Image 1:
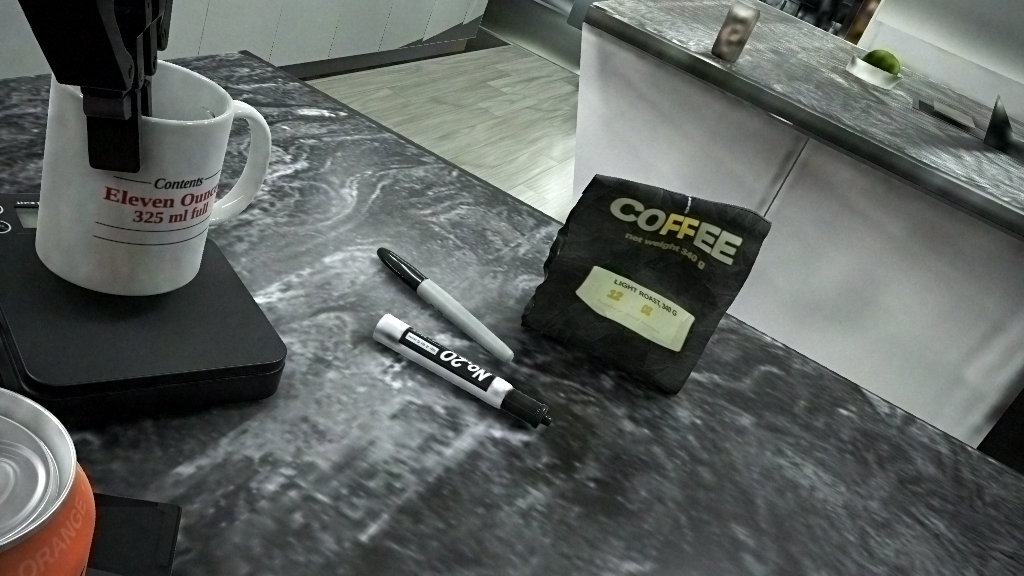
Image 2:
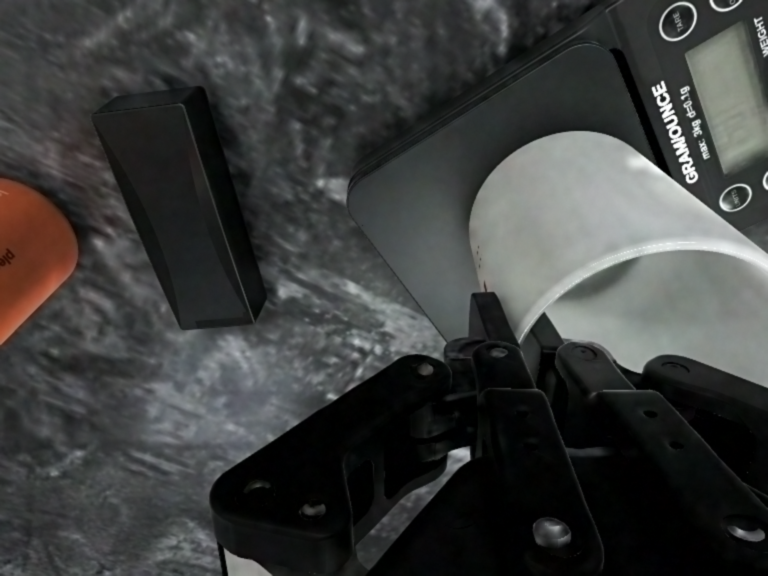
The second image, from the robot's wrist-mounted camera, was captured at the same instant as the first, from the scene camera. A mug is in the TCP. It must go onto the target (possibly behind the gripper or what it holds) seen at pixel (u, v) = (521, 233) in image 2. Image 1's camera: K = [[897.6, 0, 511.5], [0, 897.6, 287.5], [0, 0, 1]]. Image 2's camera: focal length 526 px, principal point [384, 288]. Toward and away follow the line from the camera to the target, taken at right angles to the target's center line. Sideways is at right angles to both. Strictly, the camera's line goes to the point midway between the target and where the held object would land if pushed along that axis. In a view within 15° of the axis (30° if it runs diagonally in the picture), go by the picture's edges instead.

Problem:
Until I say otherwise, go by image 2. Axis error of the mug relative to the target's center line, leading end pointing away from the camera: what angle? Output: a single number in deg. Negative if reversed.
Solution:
+0.6
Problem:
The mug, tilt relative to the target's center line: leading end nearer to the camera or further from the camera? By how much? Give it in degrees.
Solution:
Further, 0.6°
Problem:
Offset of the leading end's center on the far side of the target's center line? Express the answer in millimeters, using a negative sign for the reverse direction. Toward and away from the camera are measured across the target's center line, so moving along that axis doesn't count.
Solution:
-6
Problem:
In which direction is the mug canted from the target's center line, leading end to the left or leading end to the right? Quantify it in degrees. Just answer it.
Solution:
Left, 1.4°
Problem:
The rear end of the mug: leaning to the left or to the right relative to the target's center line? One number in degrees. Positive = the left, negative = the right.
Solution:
-1.4
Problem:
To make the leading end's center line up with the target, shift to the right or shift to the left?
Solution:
Left
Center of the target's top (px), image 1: [135, 296]
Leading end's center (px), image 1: [120, 255]
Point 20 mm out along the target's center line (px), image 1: [141, 265]
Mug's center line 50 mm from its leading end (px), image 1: [134, 170]
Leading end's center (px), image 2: [560, 221]
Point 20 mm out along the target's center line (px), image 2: [529, 254]
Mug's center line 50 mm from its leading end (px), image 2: [597, 282]
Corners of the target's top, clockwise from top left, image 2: [332, 195], [603, 24], [700, 269], [467, 372]
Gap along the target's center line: 15 mm
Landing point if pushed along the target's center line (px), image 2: [552, 207]
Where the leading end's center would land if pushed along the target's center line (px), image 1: [115, 278]
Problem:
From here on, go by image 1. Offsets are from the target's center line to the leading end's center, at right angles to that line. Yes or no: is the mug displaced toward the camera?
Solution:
No
